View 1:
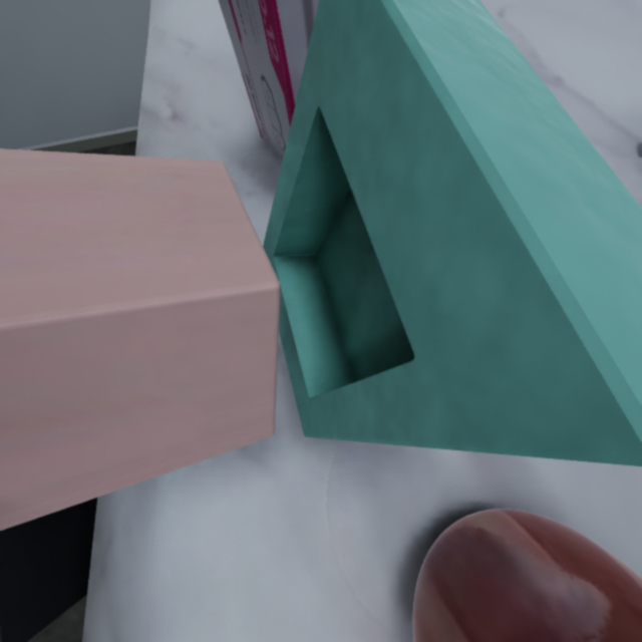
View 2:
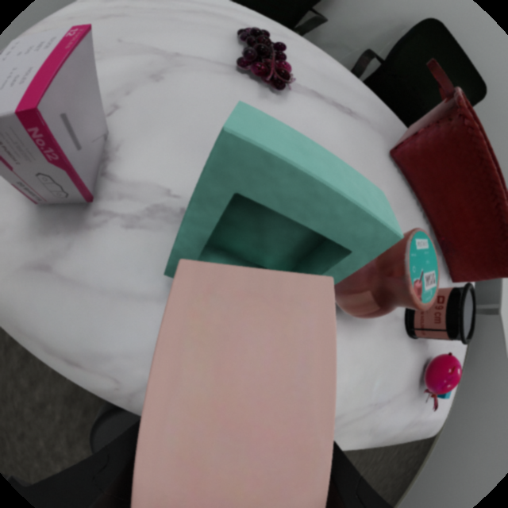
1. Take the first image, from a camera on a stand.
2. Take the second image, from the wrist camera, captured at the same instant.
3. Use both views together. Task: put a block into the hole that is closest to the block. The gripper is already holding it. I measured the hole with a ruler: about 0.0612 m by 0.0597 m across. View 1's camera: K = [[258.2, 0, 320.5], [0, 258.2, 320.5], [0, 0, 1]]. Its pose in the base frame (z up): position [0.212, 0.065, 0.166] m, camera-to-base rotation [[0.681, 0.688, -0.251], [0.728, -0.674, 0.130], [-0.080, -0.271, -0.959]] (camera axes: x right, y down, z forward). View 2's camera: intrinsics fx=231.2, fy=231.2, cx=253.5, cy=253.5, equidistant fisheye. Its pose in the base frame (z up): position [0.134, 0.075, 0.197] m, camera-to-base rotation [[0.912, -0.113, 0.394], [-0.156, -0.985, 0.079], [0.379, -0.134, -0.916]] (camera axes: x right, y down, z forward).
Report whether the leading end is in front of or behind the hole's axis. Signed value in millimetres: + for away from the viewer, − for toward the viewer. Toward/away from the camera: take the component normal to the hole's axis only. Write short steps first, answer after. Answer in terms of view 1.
View 1: leading end at (250, 301), hole at (312, 284)
View 2: leading end at (253, 298), hole at (266, 261)
Let g be the gap along the axis, d the offset away from view 1's camera, and s the offset downward in view 1
s ≈ 3.1 mm
In view 1 it looks 19.2 mm out along the axis: 0.92 g + 0.4 d - 0.01 s = 19.2
In view 2 it looks -4.9 mm across the axis (right is positive): -0.8 d + 0.6 s = -4.9
Solving: g = 17.2 mm, d = 8.4 mm
Final answer: 8.4

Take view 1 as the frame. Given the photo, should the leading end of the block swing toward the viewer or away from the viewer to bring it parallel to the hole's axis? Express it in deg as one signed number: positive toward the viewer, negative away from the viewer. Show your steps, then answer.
If it were straight, the block would be seen about 81° from end-on
It's seen about 83° from end-on
Its tail end leans 83 - 81 = 2° away from the viewer, so its leading end points toward the viewer
Final answer: -2

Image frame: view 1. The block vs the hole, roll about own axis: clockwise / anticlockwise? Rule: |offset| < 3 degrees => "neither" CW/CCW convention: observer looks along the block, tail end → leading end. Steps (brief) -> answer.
Across its leading end, its midline runs from (243, 201) to (253, 359)
Matched to the hole, that would run from (256, 239) to (246, 332)
So it's rolled about 24° anticlockwise
Final answer: anticlockwise

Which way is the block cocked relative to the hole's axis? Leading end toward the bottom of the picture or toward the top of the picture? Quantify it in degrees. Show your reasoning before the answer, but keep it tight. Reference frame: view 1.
Leading end at (250, 301)
50 mm back along its center line: (28, 334)
If it were straight, that would be at (19, 326)
The difference has a component of 9.1 px toward the bottom of the picture
At about 4.51 px/mm, that's 9.1 / 4.51 = 2.0 mm
Its tail end leans asin(2.0 / 50) = 2° that way, so its leading end points toward the top of the picture
Final answer: 2 degrees up

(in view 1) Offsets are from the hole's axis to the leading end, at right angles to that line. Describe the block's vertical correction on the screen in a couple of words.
Move it up
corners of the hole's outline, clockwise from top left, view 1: (318, 104), (418, 361), (309, 399), (272, 256)
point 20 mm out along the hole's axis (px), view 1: (243, 291)
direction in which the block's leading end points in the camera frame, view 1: [0.91, -0.18, 0.37]
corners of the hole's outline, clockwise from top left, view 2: (235, 192), (354, 251), (284, 300), (192, 268)
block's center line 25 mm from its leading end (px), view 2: (247, 349)
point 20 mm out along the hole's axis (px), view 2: (263, 297)
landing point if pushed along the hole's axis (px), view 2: (256, 269)
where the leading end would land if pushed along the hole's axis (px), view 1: (303, 295)
